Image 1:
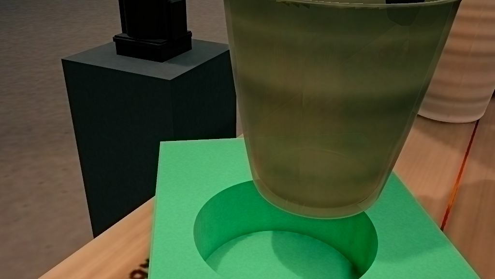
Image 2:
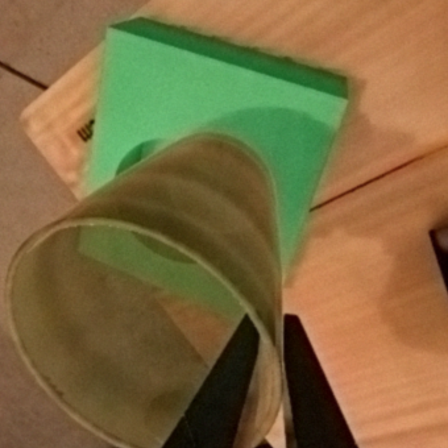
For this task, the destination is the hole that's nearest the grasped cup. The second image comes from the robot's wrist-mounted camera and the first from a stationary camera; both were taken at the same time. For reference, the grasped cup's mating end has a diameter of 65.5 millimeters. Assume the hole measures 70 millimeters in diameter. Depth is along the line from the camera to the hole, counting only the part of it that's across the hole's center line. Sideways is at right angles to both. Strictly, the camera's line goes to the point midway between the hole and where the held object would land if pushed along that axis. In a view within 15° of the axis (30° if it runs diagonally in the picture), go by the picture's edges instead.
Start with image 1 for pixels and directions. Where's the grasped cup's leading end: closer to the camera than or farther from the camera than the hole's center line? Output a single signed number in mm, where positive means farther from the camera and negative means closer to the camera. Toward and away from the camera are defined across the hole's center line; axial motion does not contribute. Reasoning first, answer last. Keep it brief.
Image 1: leading end at (315, 182), hole at (284, 226)
Image 2: leading end at (217, 183), hole at (176, 203)
Let g be the gap along the axis, d the offset away from image 1's camera, and s the offset to the right in image 1
s ≈ 10.8 mm
In image 1 it looks 19.7 mm out along the axis: 0.78 g + 0.62 d - 0.02 s = 19.7
In image 2 it looks -17.0 mm out along the axis: 0.65 g - 0.76 d - 0.01 s = -17.0
Solving: g = 4.7 mm, d = 26.2 mm
Final answer: 26.2
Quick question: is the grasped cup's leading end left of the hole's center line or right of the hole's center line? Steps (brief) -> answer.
Leading end at (315, 182), hole at (284, 226)
Gap along the axis ≈ 4.7 mm
Pushed straight in, it lands at (314, 191)
Its miss has a component of 26.5 px right
Scale that way ≈ 2.45 px/mm
Offset = 26.5 / 2.45 = 10.8 mm
Final answer: Right
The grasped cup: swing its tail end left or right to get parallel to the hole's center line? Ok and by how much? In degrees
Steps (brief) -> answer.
Leading end at (315, 182)
50 mm back along its center line: (327, 71)
If it were straight, that would be at (327, 71)
The difference has a component of 0.7 px right
At about 2.68 px/mm, that's 0.7 / 2.68 = 0.3 mm
Its tail end leans asin(0.3 / 50) = 0° that way
Final answer: 0°
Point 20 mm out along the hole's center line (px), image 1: (287, 183)
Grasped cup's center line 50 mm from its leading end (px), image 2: (175, 263)
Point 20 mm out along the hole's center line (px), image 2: (159, 229)
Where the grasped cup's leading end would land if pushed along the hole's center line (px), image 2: (220, 178)
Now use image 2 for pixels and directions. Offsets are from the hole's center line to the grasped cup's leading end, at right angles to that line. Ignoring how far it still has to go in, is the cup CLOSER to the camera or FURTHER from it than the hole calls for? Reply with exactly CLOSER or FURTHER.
CLOSER
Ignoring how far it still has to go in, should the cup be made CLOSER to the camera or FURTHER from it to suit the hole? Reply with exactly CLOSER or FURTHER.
FURTHER
